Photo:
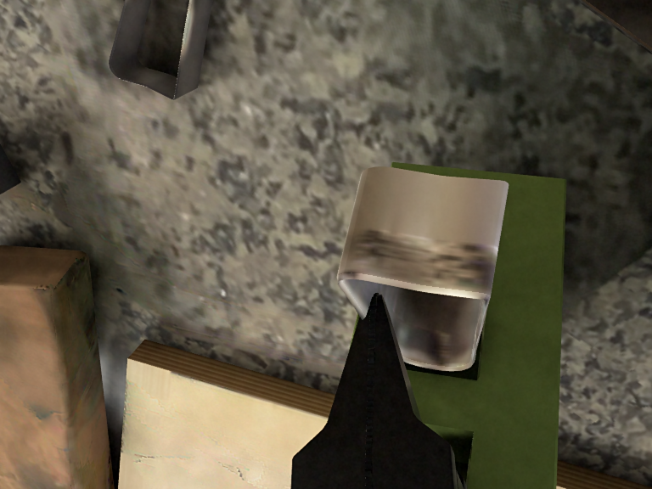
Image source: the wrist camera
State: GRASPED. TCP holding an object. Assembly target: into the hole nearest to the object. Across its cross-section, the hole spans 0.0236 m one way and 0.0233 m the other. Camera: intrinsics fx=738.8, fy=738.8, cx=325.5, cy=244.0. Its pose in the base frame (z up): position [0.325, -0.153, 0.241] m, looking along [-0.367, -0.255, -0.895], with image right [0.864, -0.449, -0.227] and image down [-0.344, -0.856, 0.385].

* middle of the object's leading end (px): (437, 326)
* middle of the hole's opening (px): (432, 329)
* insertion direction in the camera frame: [0.08, 0.61, 0.79]
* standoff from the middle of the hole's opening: 7.1 mm
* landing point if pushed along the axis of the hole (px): (436, 342)
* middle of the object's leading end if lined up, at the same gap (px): (433, 312)
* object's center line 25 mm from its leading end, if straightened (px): (442, 260)

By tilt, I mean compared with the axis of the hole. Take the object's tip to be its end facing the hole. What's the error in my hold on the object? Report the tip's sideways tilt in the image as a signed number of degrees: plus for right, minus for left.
4°

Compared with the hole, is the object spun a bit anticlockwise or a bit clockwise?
clockwise

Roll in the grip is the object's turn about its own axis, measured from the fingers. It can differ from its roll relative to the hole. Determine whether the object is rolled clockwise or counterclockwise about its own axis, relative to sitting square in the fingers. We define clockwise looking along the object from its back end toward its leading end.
clockwise

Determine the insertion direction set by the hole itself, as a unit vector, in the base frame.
[-0.43, -0.76, -0.49]

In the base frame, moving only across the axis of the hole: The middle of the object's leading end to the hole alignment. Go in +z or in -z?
-z

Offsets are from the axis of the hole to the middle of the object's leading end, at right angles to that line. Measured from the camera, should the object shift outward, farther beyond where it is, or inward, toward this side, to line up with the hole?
Outward

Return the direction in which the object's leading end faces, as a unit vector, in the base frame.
[-0.29, -0.64, -0.71]

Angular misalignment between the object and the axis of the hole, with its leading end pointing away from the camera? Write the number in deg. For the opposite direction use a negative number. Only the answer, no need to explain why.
16

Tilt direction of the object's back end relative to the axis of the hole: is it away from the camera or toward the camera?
toward
